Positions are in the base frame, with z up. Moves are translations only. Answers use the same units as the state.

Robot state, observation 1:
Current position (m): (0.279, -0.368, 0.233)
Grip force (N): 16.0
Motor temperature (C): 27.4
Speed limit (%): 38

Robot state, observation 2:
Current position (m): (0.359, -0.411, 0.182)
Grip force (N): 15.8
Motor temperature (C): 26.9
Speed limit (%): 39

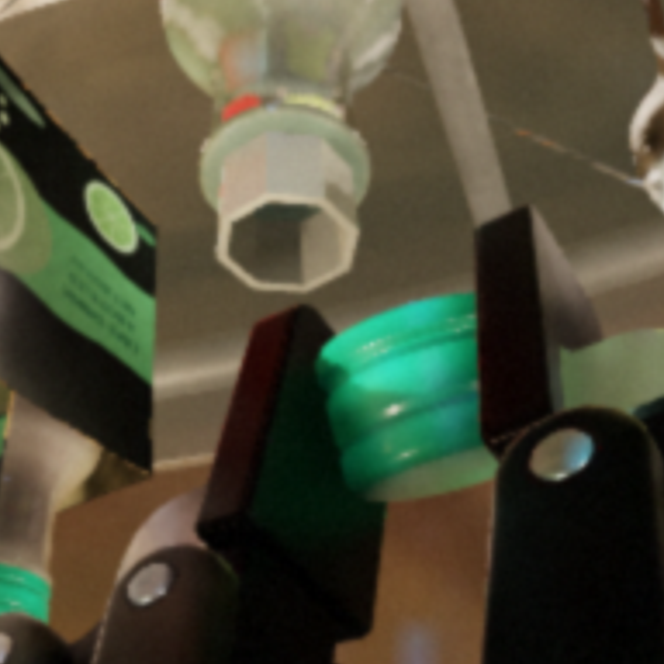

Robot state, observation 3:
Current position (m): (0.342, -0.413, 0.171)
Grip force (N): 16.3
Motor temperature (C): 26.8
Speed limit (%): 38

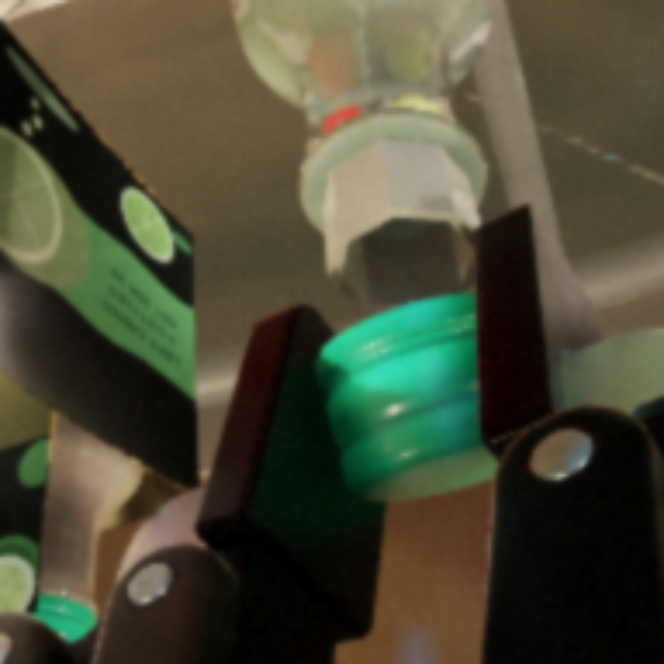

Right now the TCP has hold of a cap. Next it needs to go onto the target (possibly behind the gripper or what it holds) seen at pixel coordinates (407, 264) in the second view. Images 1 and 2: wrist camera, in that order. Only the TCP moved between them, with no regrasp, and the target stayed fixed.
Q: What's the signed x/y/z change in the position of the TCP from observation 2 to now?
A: (-0.017, -0.002, -0.011)
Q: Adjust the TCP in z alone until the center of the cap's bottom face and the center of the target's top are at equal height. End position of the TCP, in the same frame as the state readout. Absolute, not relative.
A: (0.342, -0.413, 0.159)
